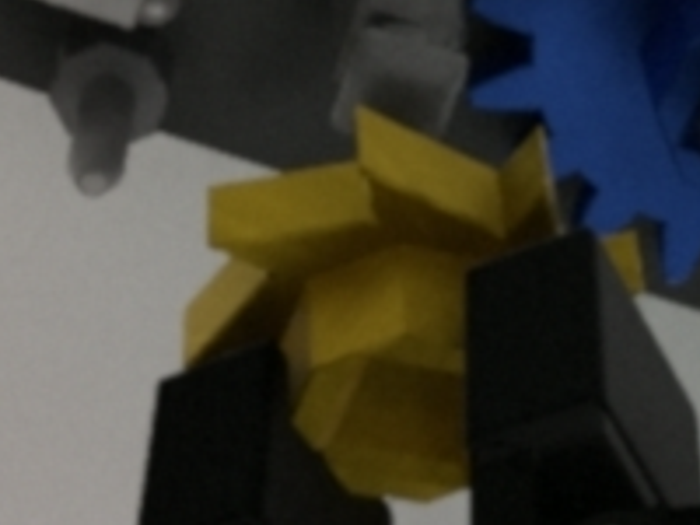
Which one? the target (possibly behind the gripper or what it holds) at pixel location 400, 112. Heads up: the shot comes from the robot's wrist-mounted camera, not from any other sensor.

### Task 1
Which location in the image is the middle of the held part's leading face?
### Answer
(406, 268)
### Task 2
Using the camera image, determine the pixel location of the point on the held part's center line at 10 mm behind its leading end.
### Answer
(412, 378)
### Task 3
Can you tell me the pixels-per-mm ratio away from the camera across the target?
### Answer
12.3
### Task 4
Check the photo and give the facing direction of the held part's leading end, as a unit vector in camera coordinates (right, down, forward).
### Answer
[-0.03, -0.71, 0.70]
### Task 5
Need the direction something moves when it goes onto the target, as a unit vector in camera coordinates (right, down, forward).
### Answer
[-0.01, -0.49, 0.87]
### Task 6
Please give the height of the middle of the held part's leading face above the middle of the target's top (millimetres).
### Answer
14.5 mm
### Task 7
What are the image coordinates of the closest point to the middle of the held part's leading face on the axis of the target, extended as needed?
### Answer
(405, 208)
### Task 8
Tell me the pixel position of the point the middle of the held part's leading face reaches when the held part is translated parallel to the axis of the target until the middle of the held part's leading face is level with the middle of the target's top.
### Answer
(401, 169)
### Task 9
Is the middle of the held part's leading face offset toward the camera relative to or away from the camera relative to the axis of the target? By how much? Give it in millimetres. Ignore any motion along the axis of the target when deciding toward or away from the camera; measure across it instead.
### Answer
away, 4.7 mm
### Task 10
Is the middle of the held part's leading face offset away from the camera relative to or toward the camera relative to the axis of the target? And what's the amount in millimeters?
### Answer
away, 4.7 mm
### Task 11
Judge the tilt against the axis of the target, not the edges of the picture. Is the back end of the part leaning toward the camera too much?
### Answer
No
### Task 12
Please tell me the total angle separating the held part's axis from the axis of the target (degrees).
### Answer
16 degrees
